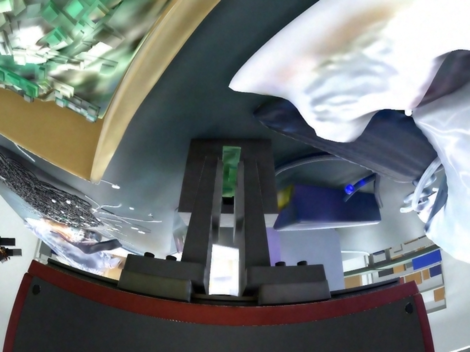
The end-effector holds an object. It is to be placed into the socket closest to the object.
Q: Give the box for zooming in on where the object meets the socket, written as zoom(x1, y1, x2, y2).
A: zoom(180, 150, 280, 250)
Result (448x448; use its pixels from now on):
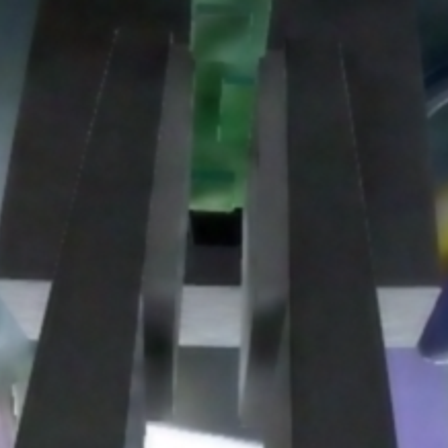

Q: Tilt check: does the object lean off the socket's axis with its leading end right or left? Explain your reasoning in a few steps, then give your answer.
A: Leading end at (215, 207)
30 mm back along its center line: (227, 57)
If it were straight, that would be at (204, 87)
The difference has a component of 26.0 px right
At about 8.65 px/mm, that's 26.0 / 8.65 = 3.0 mm
Its tail end leans asin(3.0 / 30) = 6° that way, so its leading end points left
=> left

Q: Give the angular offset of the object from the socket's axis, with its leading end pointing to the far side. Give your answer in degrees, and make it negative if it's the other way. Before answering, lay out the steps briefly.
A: Leading end at (215, 207)
30 mm back along its center line: (227, 57)
If it were straight, that would be at (204, 87)
The difference has a component of 29.7 px to the far side
At about 7.03 px/mm, that's 29.7 / 7.03 = 4.2 mm
Its tail end leans asin(4.2 / 30) = 8° that way, so its leading end points to the near side
=> -8

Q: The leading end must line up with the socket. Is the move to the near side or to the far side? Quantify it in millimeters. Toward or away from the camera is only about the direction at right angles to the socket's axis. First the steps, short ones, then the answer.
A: Leading end at (215, 207), socket at (221, 230)
Gap along the axis ≈ 14.3 mm
Pushed straight in, it lands at (220, 249)
Its miss has a component of 19.2 px to the near side
Scale that way ≈ 5.78 px/mm
Offset = 19.2 / 5.78 = 3.3 mm
=> far side, 3.3 mm

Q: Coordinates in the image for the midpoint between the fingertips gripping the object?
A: (221, 125)

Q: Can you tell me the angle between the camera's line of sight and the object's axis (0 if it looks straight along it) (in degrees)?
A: 36 deg

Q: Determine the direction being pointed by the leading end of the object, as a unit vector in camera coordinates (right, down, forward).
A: [-0.07, 0.66, 0.75]

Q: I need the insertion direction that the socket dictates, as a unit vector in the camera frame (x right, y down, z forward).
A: [0.02, 0.54, 0.84]

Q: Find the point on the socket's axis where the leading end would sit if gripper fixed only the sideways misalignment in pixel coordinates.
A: (217, 186)
